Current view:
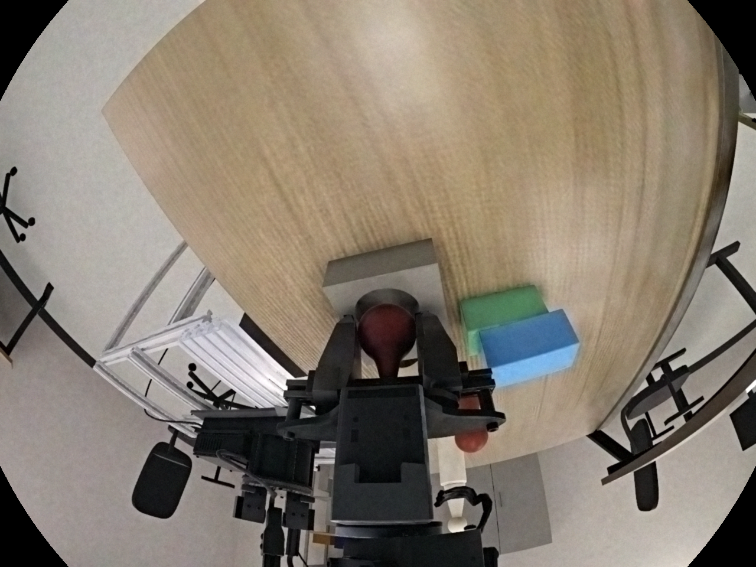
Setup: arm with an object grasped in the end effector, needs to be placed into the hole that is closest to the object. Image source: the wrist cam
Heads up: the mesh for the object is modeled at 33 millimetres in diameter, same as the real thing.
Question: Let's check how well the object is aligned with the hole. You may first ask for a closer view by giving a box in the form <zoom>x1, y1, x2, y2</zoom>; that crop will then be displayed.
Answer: <zoom>310, 240, 450, 380</zoom>
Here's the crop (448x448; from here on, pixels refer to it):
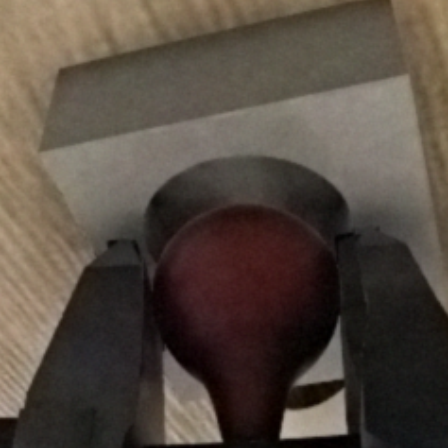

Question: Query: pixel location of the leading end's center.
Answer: (245, 259)

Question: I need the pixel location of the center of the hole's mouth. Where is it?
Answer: (247, 233)

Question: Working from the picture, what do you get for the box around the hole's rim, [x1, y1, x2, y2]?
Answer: [142, 155, 351, 299]

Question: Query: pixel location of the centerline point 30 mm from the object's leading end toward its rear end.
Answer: (249, 392)

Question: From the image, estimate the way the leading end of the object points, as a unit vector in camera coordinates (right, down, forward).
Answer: [0.00, -0.61, 0.79]

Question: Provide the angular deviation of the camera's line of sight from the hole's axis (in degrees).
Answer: 47°

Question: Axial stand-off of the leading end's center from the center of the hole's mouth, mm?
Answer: 4.9 mm

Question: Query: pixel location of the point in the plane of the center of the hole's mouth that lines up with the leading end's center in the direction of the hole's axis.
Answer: (245, 239)

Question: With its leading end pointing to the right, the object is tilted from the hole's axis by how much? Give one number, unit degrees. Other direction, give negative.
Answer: -1

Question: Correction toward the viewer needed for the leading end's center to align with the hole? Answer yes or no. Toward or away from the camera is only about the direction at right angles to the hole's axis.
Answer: yes

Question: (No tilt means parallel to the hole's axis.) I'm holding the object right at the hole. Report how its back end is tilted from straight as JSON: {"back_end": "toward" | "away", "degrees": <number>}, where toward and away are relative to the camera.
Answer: {"back_end": "toward", "degrees": 3}

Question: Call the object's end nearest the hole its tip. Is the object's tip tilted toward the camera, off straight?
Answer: No.
